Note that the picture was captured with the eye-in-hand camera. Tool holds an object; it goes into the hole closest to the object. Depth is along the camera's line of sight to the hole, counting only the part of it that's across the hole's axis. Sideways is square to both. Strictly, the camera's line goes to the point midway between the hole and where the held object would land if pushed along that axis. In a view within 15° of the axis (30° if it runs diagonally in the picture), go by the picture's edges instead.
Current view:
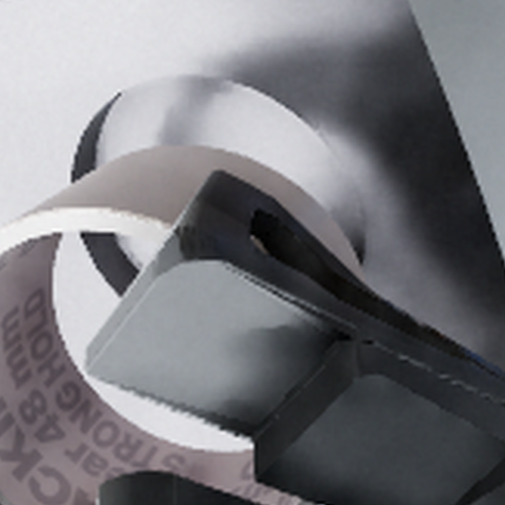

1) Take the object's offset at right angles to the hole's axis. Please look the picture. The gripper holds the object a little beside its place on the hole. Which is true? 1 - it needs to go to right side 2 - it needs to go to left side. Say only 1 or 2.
2

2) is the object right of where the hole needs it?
yes

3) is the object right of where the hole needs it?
yes

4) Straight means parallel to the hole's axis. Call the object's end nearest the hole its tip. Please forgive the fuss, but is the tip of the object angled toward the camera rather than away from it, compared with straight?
No
